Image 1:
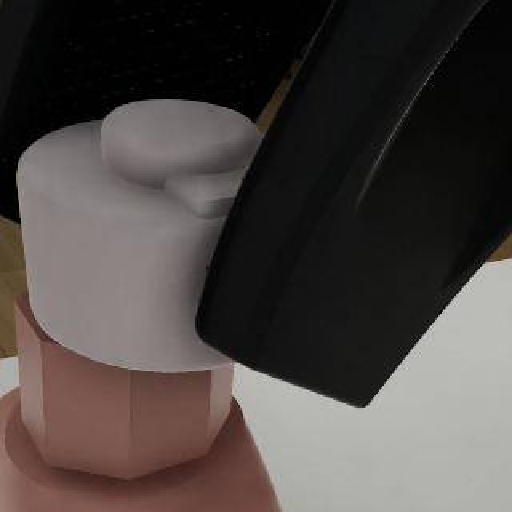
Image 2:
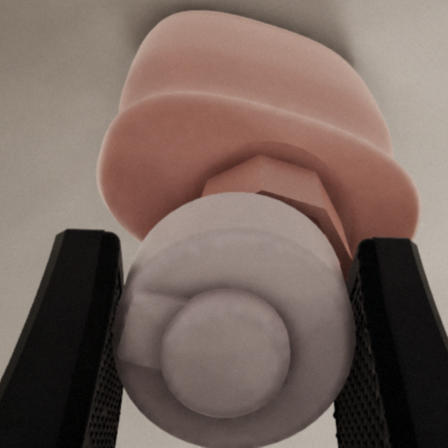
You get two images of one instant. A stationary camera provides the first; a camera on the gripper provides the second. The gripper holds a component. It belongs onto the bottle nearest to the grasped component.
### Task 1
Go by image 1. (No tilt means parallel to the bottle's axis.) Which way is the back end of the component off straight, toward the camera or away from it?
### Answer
Toward the camera, by 2.2°.

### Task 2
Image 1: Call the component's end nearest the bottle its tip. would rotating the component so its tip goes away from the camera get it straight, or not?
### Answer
no

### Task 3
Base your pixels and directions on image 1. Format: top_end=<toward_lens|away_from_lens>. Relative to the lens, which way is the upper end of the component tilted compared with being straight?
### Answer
top_end=toward_lens

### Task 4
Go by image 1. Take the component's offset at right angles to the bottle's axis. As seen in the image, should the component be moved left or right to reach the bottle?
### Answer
Left

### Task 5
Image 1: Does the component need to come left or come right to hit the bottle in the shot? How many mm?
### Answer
Left, 4.4 mm

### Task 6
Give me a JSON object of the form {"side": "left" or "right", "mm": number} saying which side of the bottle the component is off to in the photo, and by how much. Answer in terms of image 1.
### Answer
{"side": "right", "mm": 4.4}

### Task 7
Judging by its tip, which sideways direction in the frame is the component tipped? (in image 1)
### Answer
Right

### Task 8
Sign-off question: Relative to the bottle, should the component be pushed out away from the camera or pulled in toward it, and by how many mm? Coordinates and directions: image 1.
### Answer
Out away from the camera, 1.5 mm

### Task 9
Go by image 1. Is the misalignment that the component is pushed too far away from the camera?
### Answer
No
